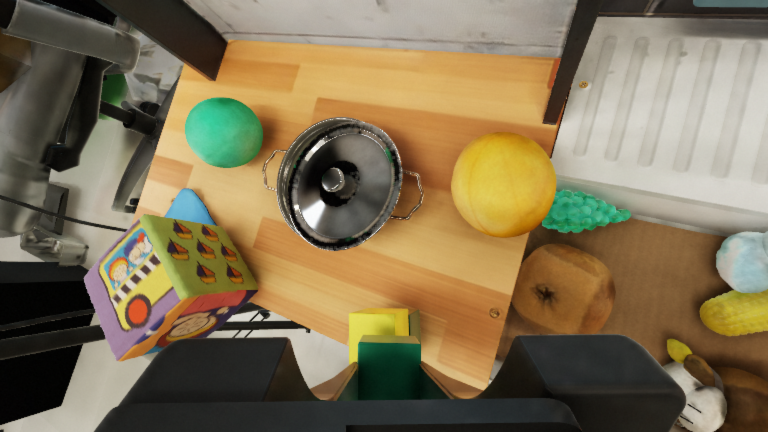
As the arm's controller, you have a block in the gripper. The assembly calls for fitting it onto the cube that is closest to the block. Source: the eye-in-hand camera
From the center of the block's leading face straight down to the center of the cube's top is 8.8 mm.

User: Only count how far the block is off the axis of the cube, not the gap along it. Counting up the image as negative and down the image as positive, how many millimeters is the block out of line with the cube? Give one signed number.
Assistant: +9.4 mm
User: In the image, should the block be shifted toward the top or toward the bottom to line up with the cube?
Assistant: Toward the top
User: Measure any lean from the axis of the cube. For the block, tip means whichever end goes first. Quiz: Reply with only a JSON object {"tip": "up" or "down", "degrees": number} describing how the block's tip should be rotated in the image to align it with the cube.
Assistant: {"tip": "up", "degrees": 5}
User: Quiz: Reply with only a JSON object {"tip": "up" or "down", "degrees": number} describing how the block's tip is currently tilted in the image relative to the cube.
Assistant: {"tip": "down", "degrees": 5}
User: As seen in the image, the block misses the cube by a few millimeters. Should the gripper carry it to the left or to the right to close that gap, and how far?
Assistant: To the left, 13.5 mm
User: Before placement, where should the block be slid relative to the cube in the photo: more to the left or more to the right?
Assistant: It should be slid more to the left.
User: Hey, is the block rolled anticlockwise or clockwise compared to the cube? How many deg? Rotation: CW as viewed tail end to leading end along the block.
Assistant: clockwise, 2°
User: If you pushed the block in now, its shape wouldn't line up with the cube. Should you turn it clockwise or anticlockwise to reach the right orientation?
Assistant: Turn it anticlockwise.
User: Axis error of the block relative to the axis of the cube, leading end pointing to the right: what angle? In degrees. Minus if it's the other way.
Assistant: -20
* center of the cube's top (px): (371, 339)
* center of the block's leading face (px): (388, 363)
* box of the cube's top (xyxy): [347, 312, 396, 369]
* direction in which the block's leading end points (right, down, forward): [0.00, 0.24, 0.97]
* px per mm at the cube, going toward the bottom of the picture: 1.8
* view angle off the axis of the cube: 25°
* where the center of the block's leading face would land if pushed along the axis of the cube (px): (393, 359)
